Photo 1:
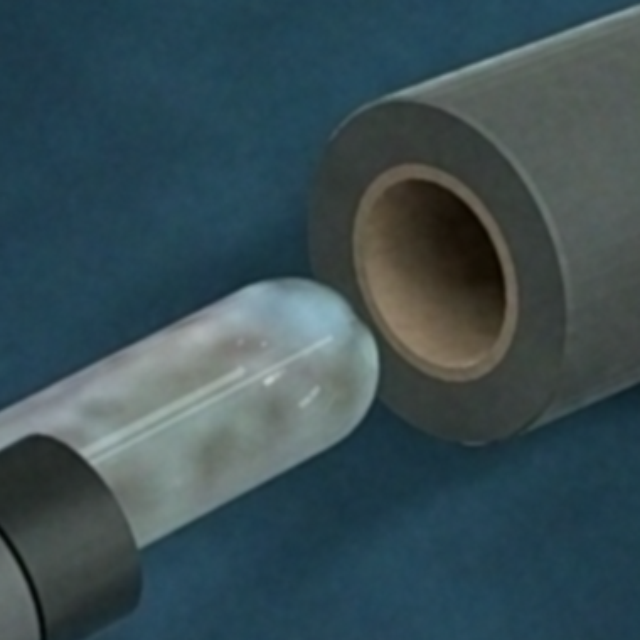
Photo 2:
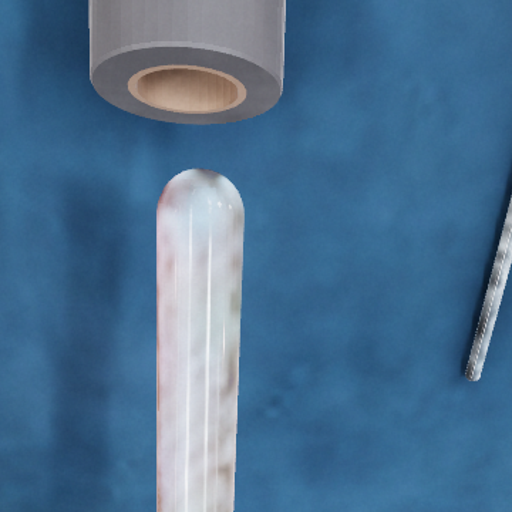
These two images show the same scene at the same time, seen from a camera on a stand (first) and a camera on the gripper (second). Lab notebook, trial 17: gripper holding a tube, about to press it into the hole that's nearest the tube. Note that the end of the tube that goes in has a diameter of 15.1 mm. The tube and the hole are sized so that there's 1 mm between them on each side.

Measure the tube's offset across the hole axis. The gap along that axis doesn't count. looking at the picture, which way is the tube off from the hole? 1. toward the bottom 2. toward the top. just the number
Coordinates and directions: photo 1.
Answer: 1

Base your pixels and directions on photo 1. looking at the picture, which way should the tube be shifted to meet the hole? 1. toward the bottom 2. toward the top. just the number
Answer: 2

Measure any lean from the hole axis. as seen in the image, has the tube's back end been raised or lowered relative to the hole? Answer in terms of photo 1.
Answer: it's been lowered.

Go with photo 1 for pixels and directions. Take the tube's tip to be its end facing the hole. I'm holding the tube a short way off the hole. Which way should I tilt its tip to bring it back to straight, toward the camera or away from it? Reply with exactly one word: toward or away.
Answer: away

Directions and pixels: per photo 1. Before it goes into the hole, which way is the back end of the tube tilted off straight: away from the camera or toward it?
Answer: The back end is tilted 7° away from the camera.

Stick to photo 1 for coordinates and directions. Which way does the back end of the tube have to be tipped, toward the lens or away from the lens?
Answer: Toward the lens

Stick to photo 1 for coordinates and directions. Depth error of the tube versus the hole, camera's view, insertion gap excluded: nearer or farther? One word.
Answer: nearer
